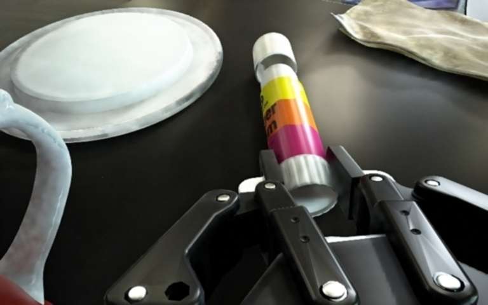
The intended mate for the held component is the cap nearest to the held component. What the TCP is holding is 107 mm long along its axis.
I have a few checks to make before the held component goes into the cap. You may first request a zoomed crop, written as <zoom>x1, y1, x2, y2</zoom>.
<zoom>180, 20, 350, 190</zoom>
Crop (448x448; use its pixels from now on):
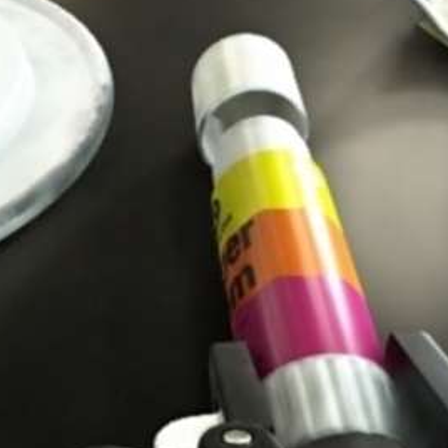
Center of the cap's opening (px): (253, 136)
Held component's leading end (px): (257, 153)
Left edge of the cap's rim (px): (203, 148)
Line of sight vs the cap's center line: 34°
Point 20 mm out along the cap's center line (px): (262, 179)

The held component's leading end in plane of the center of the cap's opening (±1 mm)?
No
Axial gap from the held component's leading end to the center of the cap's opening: 5.7 mm
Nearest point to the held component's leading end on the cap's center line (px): (255, 147)
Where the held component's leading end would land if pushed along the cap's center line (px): (255, 142)

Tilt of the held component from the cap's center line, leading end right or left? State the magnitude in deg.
1° left

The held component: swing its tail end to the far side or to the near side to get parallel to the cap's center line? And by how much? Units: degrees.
0°

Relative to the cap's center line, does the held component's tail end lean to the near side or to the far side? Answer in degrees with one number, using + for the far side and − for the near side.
0

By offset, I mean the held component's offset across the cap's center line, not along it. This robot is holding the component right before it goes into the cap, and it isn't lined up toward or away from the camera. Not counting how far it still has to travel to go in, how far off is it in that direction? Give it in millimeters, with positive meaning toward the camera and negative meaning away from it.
-2.1 mm

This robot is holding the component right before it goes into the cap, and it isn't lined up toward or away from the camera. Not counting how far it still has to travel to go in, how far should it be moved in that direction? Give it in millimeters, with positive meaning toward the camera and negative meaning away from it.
+2.1 mm

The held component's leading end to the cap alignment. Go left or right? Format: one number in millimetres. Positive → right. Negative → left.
-0.3

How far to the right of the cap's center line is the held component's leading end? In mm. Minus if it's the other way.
0.3
